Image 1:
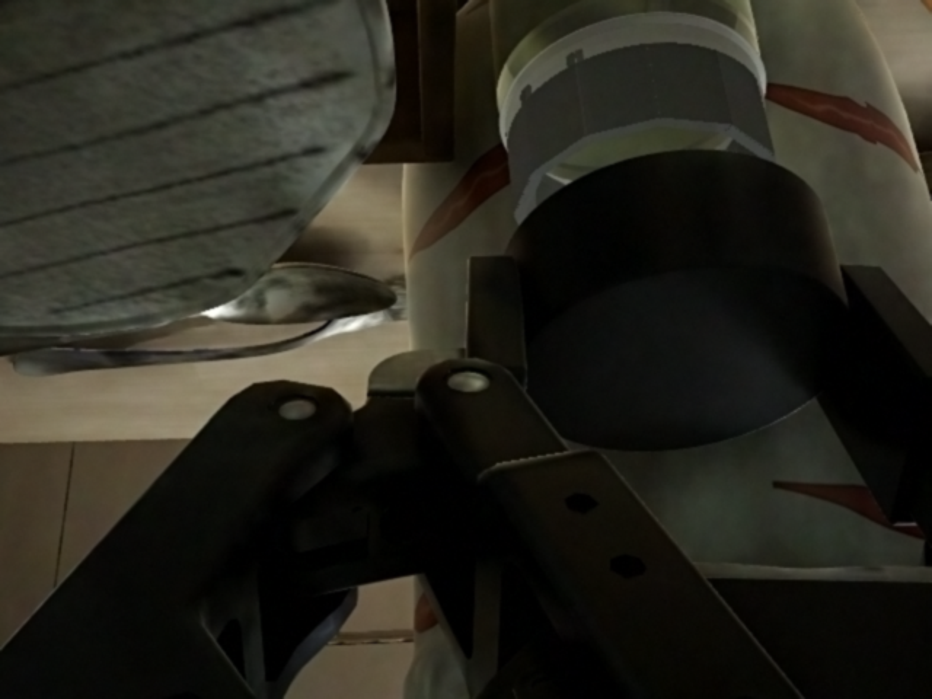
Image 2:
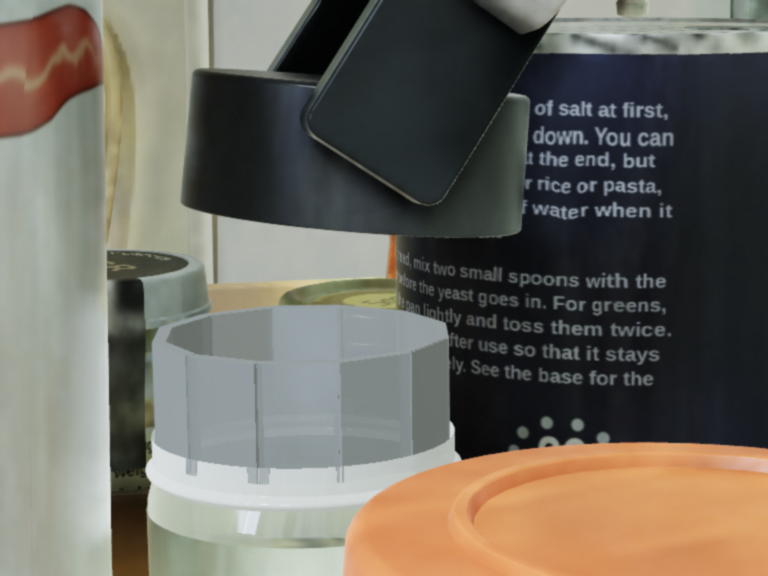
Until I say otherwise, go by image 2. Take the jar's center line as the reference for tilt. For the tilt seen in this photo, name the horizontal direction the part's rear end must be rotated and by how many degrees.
Left, 5°
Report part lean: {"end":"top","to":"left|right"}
{"end":"top","to":"right"}
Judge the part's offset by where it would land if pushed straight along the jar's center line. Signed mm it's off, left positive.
-7.5 mm
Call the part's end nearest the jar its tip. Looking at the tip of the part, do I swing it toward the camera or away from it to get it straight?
Away
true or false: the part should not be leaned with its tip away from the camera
false
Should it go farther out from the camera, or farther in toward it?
Farther in toward the camera, 2.6 mm.
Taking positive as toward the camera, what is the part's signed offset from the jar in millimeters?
-2.6 mm
